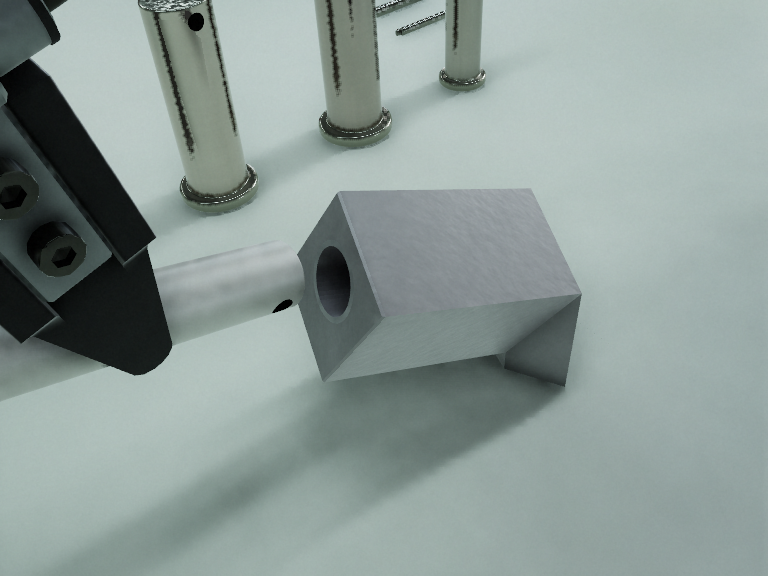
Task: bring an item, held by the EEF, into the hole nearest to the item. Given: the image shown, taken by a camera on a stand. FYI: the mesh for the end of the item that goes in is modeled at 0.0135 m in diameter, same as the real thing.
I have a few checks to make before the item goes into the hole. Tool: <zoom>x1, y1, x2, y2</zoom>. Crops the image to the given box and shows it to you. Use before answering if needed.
<zoom>130, 90, 480, 440</zoom>
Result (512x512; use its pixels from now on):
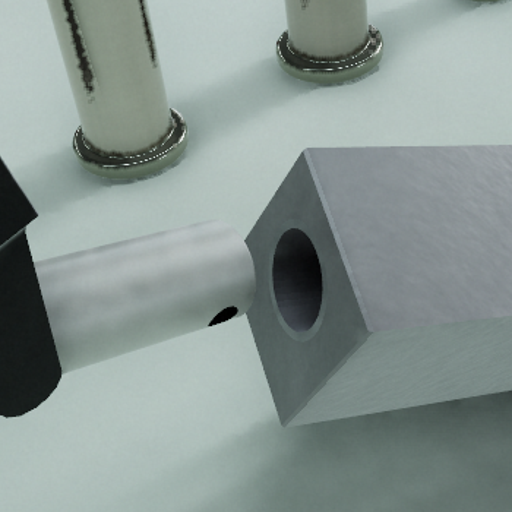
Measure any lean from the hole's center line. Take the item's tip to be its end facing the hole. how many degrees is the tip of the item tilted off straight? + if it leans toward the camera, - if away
-12°
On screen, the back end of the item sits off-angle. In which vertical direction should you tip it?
Up
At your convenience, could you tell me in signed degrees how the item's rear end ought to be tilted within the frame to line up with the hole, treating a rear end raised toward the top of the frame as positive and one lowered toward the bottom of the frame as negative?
+9°
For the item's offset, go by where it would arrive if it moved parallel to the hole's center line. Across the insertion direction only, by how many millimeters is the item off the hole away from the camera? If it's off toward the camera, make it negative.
+3.0 mm
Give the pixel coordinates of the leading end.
[224, 268]
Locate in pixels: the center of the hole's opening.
[296, 280]
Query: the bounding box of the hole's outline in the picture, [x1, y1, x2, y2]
[272, 228, 322, 332]
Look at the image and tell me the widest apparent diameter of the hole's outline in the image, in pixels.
105
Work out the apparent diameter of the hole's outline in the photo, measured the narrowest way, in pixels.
49
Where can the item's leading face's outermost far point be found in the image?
[195, 272]
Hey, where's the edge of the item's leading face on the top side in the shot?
[213, 218]
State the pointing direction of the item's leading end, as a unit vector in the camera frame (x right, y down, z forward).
[0.70, -0.23, 0.68]
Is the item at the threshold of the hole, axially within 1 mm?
No
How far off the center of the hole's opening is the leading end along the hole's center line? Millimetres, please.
9.1 mm
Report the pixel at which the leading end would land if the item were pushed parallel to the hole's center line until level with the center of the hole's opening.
[284, 263]
